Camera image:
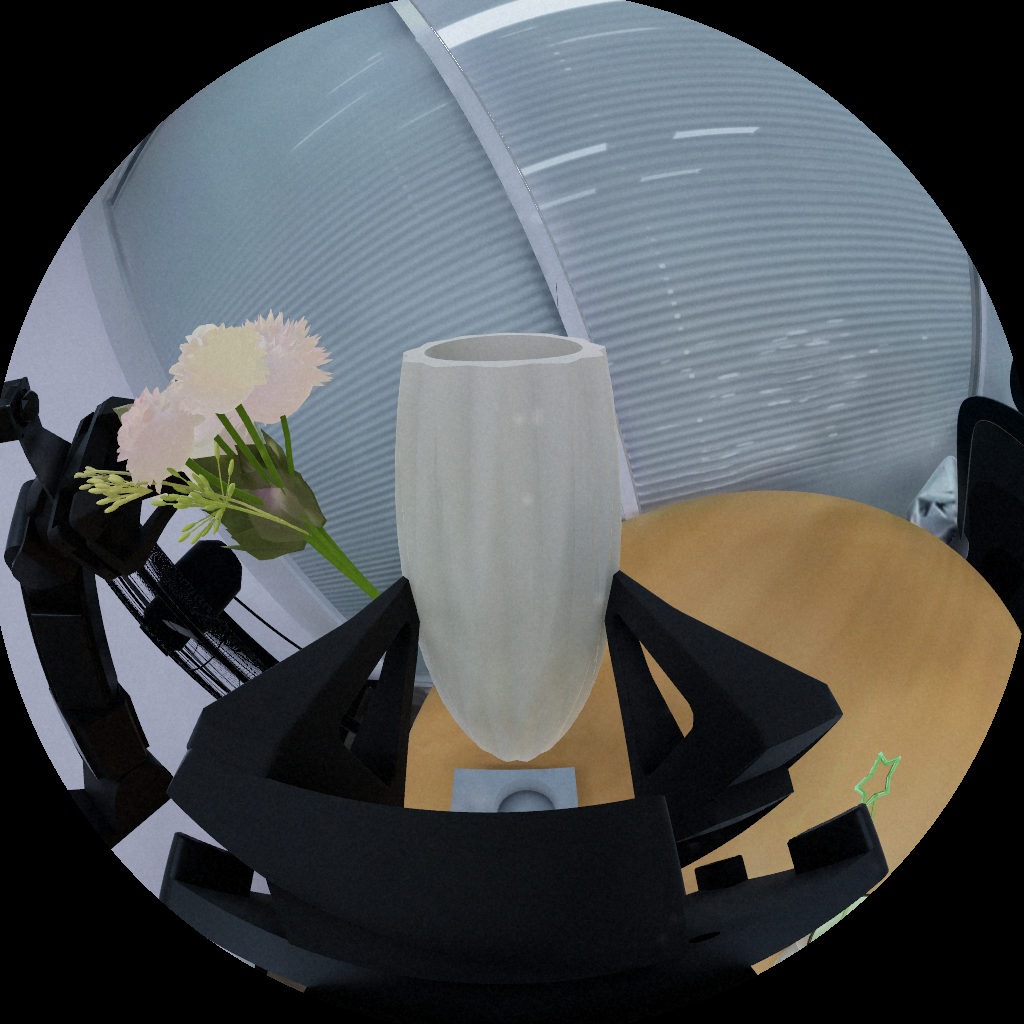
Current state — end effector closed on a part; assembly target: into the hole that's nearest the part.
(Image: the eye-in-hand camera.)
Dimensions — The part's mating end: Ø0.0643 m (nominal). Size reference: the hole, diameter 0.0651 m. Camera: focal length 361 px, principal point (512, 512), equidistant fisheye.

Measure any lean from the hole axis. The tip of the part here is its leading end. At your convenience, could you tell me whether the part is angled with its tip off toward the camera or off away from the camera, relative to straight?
Away
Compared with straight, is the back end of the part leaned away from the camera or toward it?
Toward the camera
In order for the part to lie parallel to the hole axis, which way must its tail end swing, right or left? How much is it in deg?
1° left
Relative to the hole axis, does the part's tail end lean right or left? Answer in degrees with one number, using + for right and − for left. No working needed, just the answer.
1
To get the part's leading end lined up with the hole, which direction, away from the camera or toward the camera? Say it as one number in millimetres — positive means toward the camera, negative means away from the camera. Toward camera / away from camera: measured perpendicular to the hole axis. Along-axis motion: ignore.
-0.2
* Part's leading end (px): (516, 727)
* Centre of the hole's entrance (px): (526, 805)
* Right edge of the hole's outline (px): (558, 803)
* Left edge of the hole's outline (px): (493, 806)
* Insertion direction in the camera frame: [0.04, 0.90, 0.44]
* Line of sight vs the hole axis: 17°
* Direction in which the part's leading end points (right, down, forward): [0.02, 0.81, 0.58]
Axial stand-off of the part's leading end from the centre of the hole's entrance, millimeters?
Unclear at this size: about 150 to 192 mm. A closer look would settle it.
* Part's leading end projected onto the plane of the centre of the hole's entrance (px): (521, 805)
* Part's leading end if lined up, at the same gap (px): (523, 726)
